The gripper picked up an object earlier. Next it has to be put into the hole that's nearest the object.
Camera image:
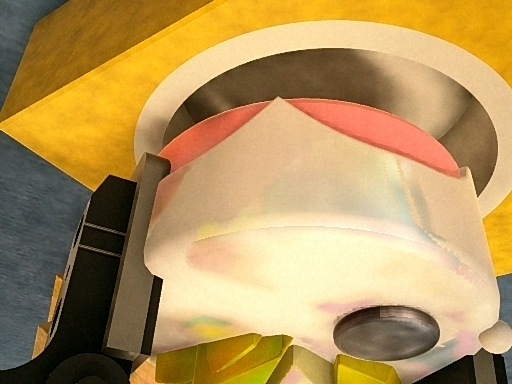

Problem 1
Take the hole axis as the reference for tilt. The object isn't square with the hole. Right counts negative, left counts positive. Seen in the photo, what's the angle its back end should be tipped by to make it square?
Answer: 1.5°

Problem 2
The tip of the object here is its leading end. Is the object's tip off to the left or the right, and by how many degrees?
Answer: The left, 1.5°

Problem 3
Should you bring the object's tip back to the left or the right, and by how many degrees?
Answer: The right, 1.5°

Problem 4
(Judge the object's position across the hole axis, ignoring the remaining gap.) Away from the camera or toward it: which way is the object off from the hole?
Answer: away

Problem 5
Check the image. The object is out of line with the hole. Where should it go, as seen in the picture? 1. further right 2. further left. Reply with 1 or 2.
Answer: 1

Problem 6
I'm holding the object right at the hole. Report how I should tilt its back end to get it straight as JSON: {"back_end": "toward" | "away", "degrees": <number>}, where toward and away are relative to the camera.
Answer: {"back_end": "away", "degrees": 2.7}

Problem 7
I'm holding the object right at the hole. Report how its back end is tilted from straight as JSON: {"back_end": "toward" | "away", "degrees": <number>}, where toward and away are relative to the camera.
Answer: {"back_end": "toward", "degrees": 2.7}

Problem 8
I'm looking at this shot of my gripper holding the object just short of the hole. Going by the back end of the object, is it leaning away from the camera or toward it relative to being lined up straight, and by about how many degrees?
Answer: Toward the camera, 2.7°
